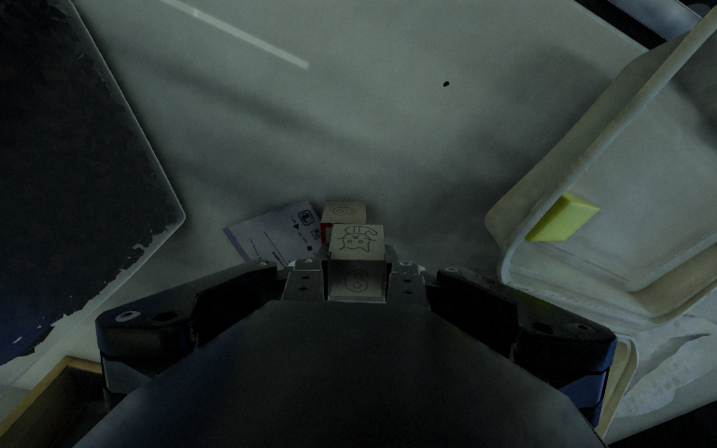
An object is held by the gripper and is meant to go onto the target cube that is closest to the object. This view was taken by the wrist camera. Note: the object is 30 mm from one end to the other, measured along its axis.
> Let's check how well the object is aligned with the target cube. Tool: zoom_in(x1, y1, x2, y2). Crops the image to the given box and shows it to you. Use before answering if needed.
zoom_in(280, 180, 420, 320)
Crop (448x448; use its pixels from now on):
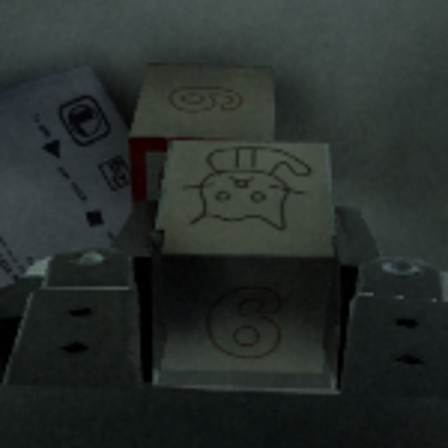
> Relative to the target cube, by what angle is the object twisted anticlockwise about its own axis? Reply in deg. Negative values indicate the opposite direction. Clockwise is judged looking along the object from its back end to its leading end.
1
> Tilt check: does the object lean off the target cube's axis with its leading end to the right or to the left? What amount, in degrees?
1° left
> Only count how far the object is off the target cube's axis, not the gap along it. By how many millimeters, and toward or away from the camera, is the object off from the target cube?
7.5 mm toward the camera.
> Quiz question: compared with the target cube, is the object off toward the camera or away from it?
Toward it
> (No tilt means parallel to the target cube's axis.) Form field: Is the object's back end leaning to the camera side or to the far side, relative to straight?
The back end leans 5° to the far side.
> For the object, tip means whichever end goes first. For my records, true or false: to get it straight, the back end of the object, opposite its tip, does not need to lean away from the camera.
True
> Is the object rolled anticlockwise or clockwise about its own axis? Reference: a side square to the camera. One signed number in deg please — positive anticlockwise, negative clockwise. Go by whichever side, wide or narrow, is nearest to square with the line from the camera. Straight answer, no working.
1
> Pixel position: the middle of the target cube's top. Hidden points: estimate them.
x=201, y=199
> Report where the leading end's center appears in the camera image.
x=248, y=200
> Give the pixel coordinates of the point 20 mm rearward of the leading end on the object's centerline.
x=245, y=274
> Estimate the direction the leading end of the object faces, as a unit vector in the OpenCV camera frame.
[0.02, -0.61, 0.79]
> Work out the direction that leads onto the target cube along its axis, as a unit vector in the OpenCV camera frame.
[0.02, -0.54, 0.84]
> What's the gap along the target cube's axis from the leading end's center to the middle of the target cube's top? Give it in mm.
8.9 mm
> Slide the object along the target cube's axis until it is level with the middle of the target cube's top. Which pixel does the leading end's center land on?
x=249, y=173
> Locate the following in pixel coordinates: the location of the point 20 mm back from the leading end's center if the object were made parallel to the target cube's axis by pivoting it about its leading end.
x=245, y=268
